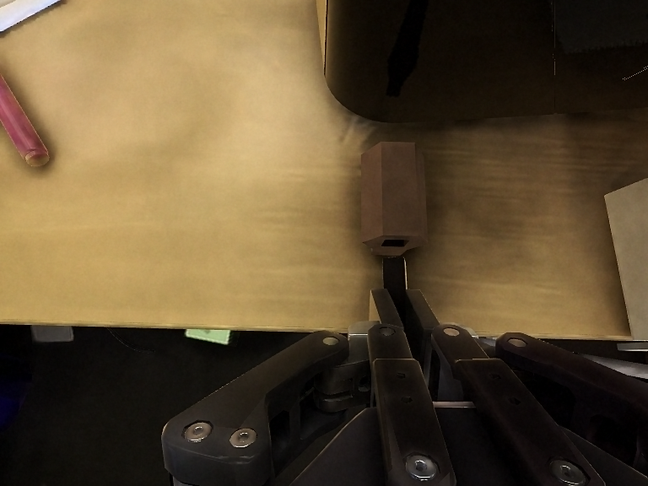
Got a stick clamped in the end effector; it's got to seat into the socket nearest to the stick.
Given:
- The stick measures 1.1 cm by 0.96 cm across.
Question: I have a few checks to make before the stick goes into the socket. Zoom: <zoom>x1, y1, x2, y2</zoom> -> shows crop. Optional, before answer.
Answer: <zoom>340, 230, 440, 330</zoom>
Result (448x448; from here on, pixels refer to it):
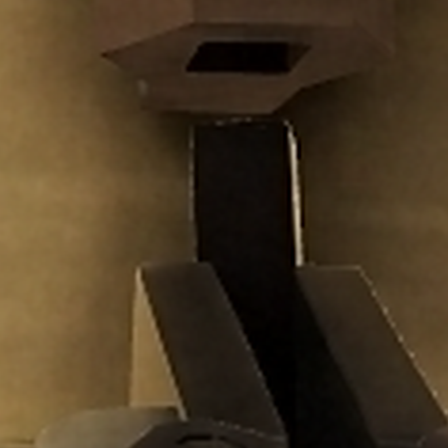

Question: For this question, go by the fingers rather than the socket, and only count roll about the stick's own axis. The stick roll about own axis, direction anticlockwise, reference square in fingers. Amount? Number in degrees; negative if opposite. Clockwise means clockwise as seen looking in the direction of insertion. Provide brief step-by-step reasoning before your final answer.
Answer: Across its leading end, its midline runs from [194, 132] to [292, 127]
Square in the fingers, that would run from [194, 129] to [291, 129]
So it's rolled about 15° anticlockwise
Answer: 15

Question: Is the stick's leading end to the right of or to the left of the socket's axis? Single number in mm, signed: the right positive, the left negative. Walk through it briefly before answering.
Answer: Leading end at [243, 129], socket at [246, 58]
Gap along the axis ≈ 7.3 mm
Pushed straight in, it lands at [241, 58]
Its miss has a component of 5.1 px to the left
Scale that way ≈ 10.12 px/mm
Offset = 5.1 / 10.12 = 0.5 mm
Answer: -0.5

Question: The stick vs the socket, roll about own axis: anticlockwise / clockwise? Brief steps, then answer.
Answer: Across its leading end, its midline runs from [194, 132] to [292, 127]
Matched to the socket, that would run from [194, 129] to [291, 129]
So it's rolled about 16° anticlockwise
Answer: Anticlockwise

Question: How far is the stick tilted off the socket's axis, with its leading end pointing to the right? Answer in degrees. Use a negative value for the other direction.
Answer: -1

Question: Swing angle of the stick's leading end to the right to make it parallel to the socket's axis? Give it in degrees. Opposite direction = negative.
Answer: 1
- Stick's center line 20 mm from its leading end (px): [252, 332]
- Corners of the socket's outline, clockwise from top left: [202, 41], [314, 43], [287, 74], [182, 72]
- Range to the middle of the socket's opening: 18.0 cm
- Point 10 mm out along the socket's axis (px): [249, 156]
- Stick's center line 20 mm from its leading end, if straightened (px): [248, 332]
